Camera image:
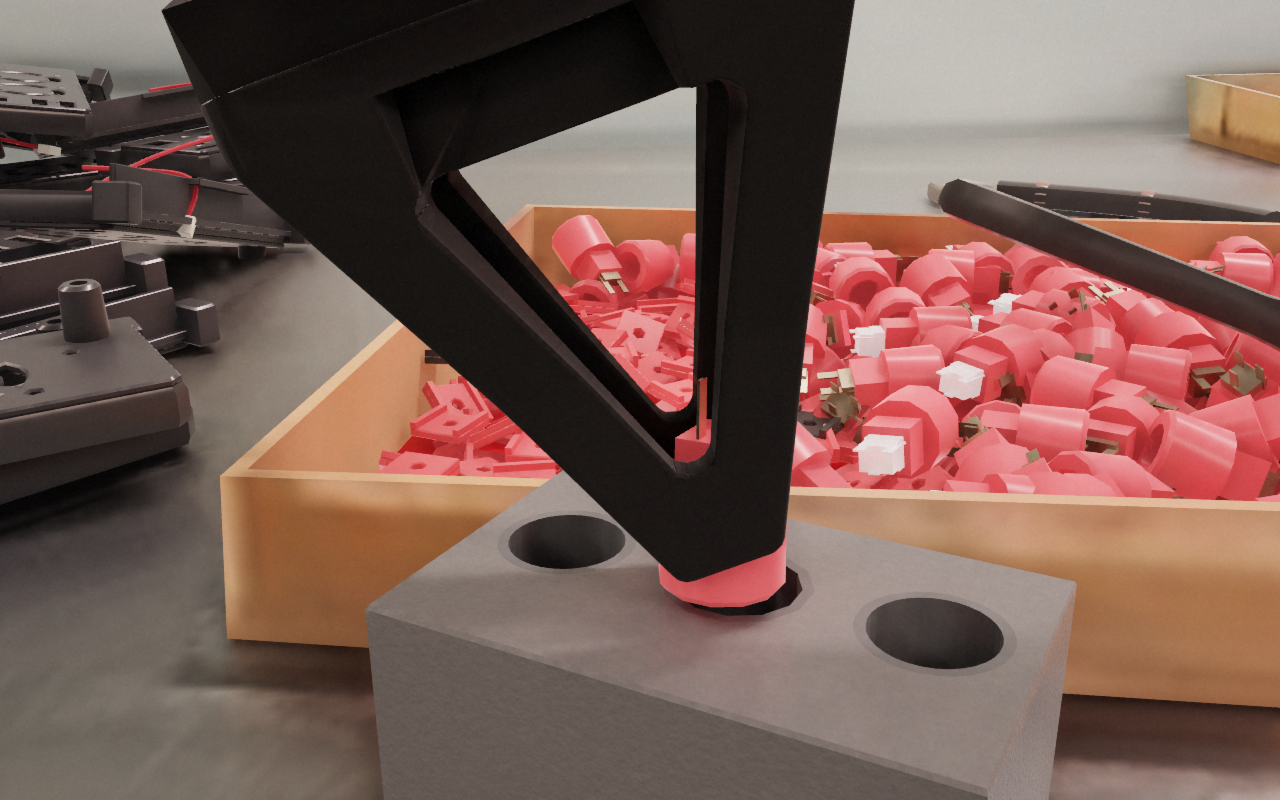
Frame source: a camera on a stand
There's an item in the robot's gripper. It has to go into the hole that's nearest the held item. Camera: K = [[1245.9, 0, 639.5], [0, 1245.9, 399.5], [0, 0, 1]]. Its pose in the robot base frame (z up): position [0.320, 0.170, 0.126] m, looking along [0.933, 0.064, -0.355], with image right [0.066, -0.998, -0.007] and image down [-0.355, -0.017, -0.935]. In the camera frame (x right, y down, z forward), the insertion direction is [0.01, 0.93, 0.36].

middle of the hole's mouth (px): (737, 582)
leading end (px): (721, 582)
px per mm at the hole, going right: 7.1
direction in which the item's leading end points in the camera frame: [0.00, 0.96, 0.28]
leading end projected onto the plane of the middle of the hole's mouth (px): (721, 595)
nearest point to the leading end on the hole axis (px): (737, 570)

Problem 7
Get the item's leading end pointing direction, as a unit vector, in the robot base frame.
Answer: [-0.08, 0.00, -1.00]

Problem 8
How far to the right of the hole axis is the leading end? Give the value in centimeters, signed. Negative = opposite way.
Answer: -0.23

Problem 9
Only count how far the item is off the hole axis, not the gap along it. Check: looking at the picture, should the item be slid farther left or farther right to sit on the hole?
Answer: Farther right

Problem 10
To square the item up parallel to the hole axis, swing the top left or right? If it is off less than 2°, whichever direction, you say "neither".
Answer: neither

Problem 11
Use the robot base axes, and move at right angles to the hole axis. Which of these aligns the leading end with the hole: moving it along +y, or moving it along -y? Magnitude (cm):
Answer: 0.23 cm -y

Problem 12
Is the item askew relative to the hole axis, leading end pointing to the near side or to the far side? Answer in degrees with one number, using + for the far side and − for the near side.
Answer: -4.8

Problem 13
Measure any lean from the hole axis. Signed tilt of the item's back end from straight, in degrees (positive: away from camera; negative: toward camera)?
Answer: +4.8°

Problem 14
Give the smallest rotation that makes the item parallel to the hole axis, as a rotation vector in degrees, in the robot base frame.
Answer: [0, -5, 0]
